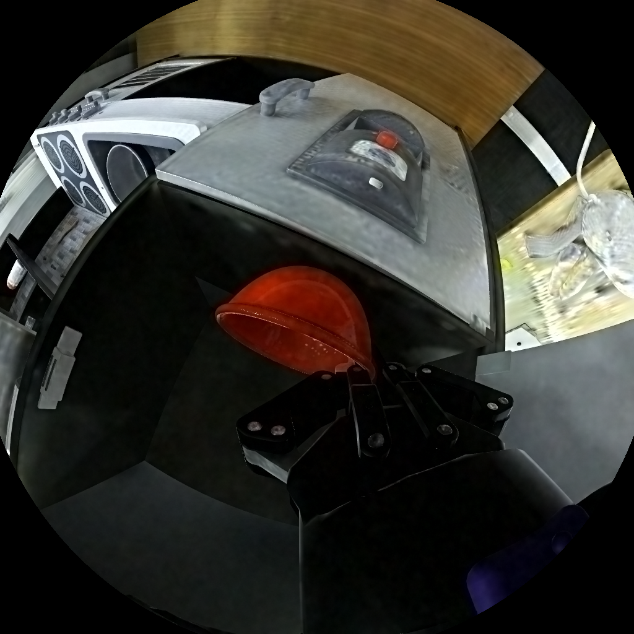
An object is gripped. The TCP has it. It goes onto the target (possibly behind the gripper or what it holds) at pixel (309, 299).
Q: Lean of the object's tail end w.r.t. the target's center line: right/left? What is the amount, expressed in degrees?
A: 1.4° right

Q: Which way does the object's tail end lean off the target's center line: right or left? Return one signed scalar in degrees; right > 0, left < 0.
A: 1.4

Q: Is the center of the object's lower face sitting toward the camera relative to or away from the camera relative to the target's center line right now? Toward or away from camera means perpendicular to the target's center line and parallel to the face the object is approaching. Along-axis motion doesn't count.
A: Toward

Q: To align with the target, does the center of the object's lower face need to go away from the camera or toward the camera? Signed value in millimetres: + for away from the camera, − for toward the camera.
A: 29
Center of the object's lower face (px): (317, 290)
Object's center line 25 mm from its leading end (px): (305, 319)
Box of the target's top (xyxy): [156, 182, 494, 369]
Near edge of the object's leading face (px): (326, 269)
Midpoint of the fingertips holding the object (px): (360, 355)
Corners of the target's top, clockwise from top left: (156, 182), (494, 343), (398, 369), (194, 276)
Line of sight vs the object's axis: 61.3°
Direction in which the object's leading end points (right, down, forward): [0.34, -0.86, 0.38]
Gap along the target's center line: 4 mm
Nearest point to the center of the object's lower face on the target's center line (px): (308, 303)
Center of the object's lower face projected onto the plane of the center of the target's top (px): (319, 285)
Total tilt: 1.4°
